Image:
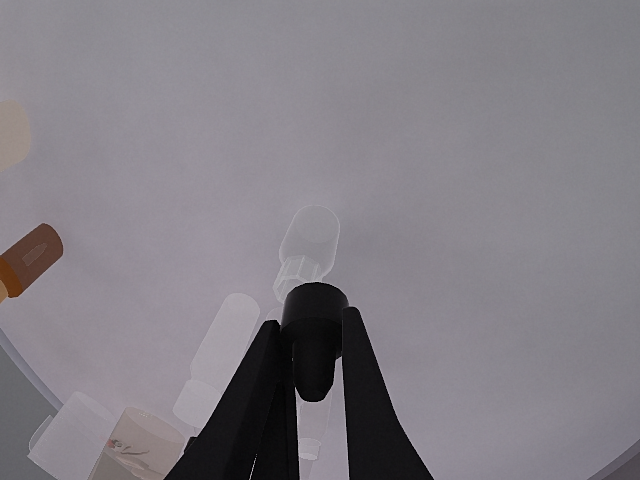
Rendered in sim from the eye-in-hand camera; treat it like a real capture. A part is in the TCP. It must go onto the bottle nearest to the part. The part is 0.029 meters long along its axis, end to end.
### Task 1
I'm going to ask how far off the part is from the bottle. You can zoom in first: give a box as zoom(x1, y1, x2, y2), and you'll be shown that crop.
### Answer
zoom(180, 210, 390, 420)
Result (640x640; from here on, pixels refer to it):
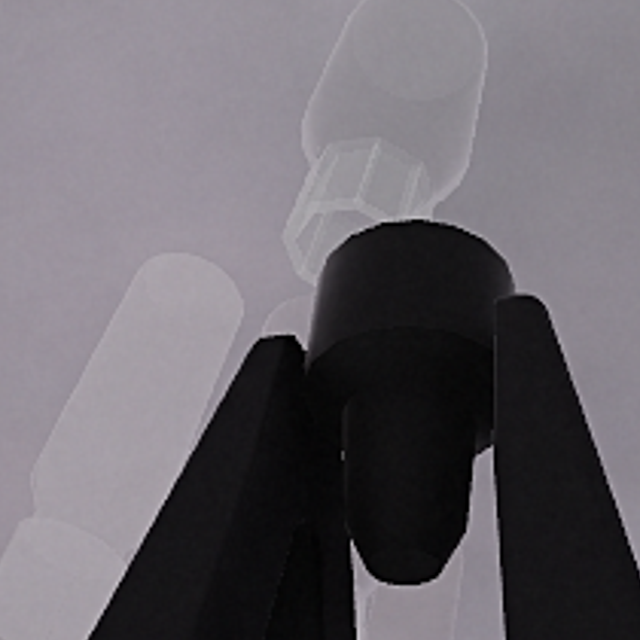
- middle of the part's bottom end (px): (416, 294)
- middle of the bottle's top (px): (349, 252)
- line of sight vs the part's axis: 44°
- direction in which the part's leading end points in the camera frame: [0.04, -0.53, 0.85]
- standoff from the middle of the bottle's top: 6.5 mm
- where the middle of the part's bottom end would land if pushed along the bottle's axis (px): (426, 249)
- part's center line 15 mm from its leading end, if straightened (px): (389, 417)
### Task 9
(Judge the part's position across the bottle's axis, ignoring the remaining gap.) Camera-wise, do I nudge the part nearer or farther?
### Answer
farther
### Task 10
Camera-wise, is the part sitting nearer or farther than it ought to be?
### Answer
nearer
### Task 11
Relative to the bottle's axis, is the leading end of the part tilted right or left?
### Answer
left
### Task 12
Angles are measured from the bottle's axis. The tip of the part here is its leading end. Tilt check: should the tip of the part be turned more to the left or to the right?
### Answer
right
